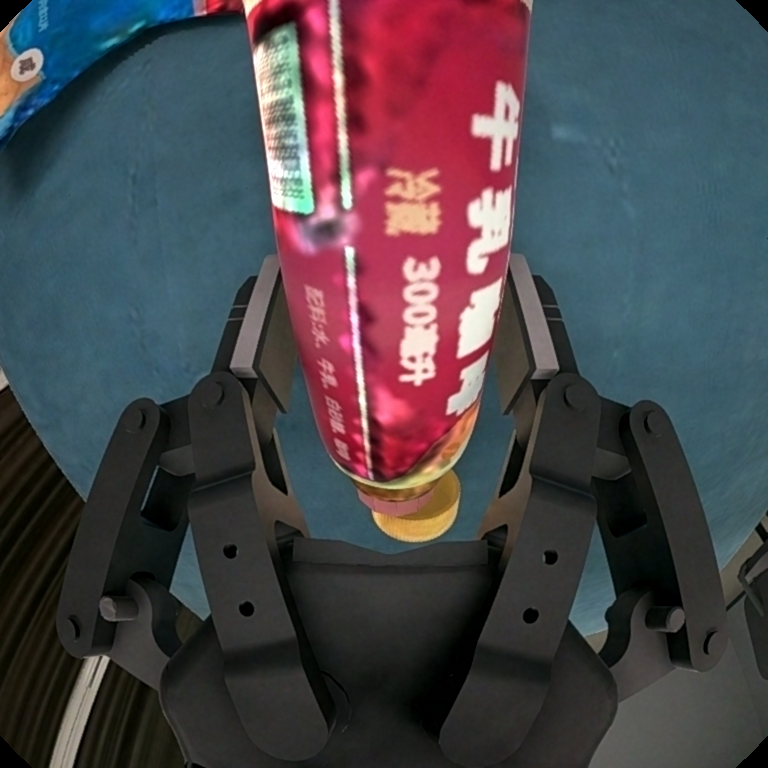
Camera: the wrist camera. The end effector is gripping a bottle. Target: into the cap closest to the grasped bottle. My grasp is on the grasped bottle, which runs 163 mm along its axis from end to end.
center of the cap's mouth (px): (415, 485)
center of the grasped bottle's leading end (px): (395, 482)
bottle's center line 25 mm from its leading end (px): (395, 443)
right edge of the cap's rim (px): (455, 484)
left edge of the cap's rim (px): (374, 484)
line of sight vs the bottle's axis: 33°
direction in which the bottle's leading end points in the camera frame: [0.03, 0.75, 0.66]
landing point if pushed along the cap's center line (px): (395, 488)
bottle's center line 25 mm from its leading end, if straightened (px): (394, 434)
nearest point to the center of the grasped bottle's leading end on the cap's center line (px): (415, 478)
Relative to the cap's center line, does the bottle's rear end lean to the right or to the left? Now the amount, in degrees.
1° right
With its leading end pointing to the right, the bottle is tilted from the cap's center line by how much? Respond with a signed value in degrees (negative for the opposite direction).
-1
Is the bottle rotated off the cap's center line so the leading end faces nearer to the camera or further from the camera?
further
